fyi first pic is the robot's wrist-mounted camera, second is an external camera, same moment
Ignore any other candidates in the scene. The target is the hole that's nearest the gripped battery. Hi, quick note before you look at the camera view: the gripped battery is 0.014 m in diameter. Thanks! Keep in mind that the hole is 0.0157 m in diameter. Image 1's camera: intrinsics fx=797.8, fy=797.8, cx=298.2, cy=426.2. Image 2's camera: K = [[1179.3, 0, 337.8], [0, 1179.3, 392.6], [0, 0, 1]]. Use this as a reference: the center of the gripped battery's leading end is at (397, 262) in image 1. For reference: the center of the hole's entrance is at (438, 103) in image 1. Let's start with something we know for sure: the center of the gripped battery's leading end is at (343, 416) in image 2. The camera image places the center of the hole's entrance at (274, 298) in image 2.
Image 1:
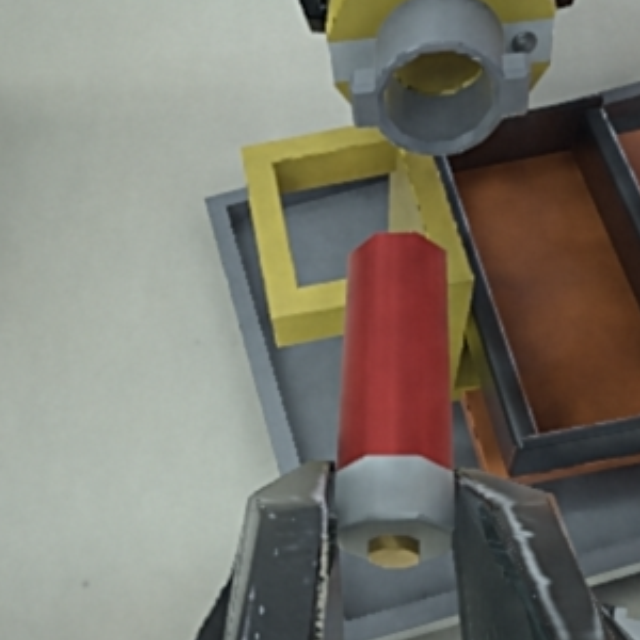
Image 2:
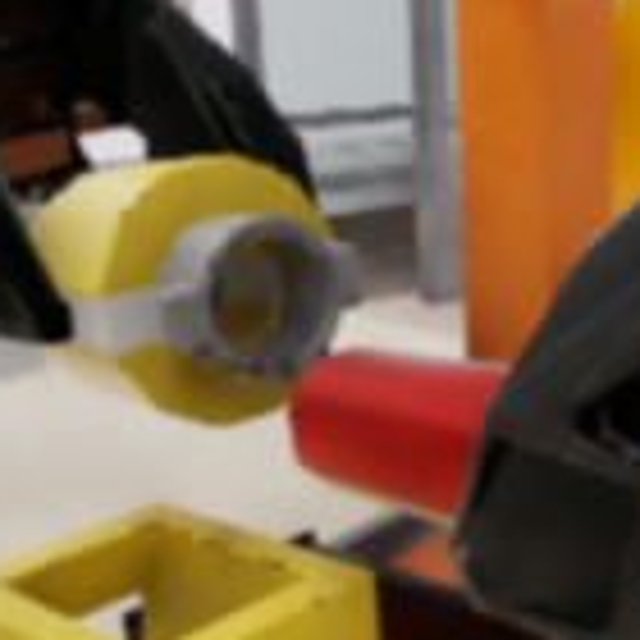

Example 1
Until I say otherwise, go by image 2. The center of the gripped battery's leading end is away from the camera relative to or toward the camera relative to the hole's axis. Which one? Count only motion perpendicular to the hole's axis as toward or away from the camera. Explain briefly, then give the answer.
Image 2: leading end at (343, 416), hole at (274, 298)
Image 1: leading end at (397, 262), hole at (438, 103)
Let g be the gap along the axis, d the offset away from image 2's camera, and s the offset downward in image 2
s ≈ 11.5 mm
In image 2 it looks 8.5 mm out along the axis: 0.49 g + 0.87 d - 0.07 s = 8.5
In image 1 it looks -5.7 mm across the axis (right is positive): 0.92 d - 0.38 s = -5.7
Solving: g = 21.6 mm, d = -1.4 mm
Answer: Toward
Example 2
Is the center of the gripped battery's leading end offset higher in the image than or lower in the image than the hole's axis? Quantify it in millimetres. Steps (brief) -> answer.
Leading end at (343, 416), hole at (274, 298)
Gap along the axis ≈ 21.5 mm
Pushed straight in, it lands at (247, 391)
Its miss has a component of 96.5 px down in the image
Scale that way ≈ 8.36 px/mm
Offset = 96.5 / 8.36 = 11.5 mm
Answer: Lower, 11.5 mm
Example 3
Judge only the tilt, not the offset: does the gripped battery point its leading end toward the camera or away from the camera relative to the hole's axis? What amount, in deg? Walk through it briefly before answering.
Leading end at (343, 416)
20 mm back along its center line: (465, 443)
If it were straight, that would be at (462, 447)
The difference has a component of 2.3 px away from the camera
At about 8.63 px/mm, that's 2.3 / 8.63 = 0.3 mm
Its tail end leans asin(0.3 / 20) = 1° that way, so its leading end points toward the camera
Answer: Toward, 1 deg
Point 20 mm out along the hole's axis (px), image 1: (437, 202)
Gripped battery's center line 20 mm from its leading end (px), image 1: (396, 375)
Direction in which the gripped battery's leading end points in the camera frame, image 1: [0.07, -0.86, 0.51]
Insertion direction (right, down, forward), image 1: [0.09, -0.87, 0.49]
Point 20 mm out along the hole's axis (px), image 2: (367, 308)
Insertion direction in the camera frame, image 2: [-0.53, -0.12, 0.84]
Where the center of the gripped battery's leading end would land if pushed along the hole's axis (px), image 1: (401, 159)
